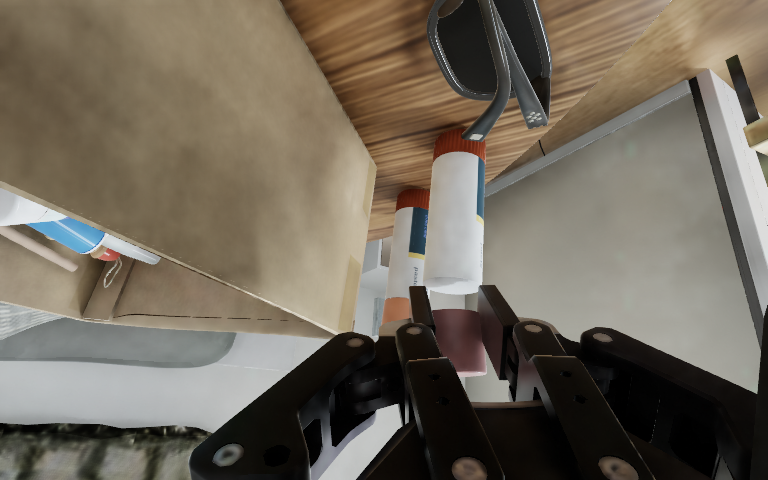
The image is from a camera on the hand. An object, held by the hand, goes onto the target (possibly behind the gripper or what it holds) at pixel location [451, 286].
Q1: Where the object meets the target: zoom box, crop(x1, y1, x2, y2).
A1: crop(360, 200, 520, 360)
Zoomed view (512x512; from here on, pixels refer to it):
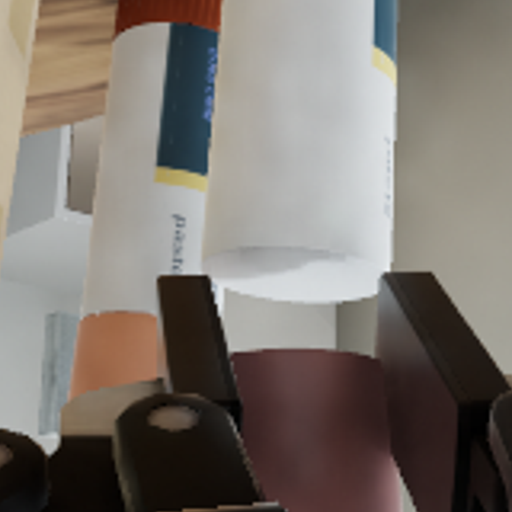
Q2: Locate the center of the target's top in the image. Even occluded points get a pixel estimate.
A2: [293, 276]
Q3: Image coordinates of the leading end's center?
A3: [287, 371]
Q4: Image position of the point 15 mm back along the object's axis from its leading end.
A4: [292, 484]
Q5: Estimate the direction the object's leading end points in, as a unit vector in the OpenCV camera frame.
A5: [0.02, -0.92, 0.39]
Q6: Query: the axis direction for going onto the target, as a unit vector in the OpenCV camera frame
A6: [0.12, -0.92, 0.38]
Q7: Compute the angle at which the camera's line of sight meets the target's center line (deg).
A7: 73°
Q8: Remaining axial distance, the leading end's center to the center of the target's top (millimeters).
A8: 14 mm
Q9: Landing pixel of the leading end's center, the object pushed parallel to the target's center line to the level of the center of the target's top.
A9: [293, 271]
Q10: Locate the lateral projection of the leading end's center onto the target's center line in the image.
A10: [287, 375]
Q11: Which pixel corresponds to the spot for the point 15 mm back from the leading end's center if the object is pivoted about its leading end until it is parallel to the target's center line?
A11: [281, 483]
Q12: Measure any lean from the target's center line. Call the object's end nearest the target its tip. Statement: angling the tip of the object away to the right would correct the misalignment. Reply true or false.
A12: true
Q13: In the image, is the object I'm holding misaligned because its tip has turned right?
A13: No
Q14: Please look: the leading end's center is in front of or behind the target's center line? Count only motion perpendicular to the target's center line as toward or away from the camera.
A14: In front
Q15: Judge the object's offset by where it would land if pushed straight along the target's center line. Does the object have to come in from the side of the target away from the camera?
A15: No
